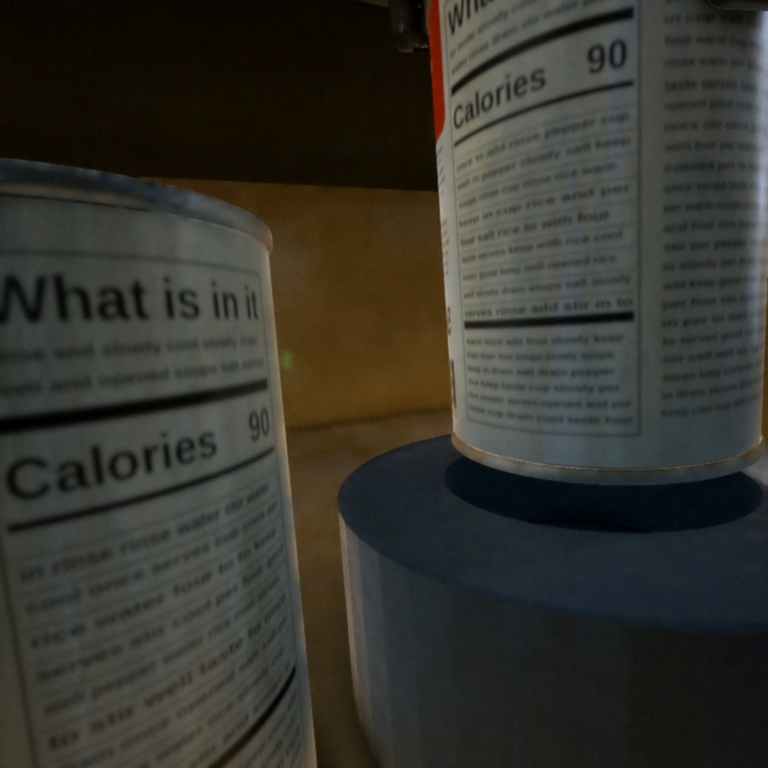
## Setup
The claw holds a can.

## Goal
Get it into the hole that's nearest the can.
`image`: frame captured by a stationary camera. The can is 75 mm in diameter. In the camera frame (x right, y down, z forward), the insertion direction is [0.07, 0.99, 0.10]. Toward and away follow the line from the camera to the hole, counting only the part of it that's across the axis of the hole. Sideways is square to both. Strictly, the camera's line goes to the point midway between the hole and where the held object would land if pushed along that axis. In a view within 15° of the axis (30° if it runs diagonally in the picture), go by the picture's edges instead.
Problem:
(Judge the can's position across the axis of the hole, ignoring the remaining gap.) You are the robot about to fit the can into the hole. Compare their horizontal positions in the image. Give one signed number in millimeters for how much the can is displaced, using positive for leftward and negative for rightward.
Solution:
-1.6 mm
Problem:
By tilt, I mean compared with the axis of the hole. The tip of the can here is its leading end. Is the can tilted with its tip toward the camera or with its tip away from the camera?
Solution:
It's tilted 3° with its tip away from the camera.
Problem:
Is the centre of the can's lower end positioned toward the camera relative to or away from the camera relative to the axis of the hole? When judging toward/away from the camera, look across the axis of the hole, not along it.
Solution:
away
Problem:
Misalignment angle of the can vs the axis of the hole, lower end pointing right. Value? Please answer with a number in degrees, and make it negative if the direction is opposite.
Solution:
0
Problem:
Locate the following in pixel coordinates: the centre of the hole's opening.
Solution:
[583, 473]
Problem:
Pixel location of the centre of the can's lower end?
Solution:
[588, 434]
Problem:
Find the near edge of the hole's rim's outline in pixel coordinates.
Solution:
[583, 530]
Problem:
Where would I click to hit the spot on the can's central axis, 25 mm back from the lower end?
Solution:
[587, 344]
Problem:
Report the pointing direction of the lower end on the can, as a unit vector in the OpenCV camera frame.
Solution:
[0.08, 0.99, 0.15]
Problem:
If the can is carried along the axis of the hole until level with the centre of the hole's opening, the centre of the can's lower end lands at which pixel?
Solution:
[589, 468]
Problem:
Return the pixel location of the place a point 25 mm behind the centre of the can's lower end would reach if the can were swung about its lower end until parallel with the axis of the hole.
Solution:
[586, 344]
